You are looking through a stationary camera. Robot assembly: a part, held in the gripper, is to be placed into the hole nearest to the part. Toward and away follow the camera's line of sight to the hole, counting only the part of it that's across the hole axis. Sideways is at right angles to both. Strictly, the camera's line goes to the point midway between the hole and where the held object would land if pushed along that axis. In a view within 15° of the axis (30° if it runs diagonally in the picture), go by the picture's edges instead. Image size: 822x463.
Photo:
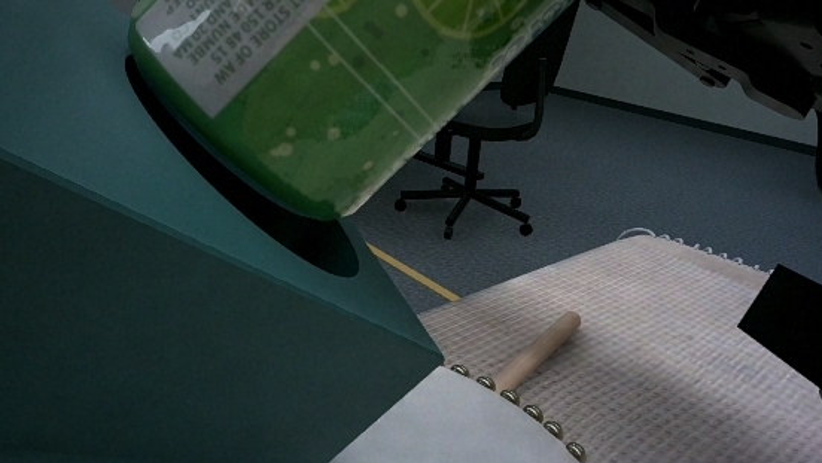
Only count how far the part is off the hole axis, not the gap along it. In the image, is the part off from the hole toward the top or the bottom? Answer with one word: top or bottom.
top
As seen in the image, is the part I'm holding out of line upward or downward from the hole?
upward
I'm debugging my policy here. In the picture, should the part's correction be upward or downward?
Downward
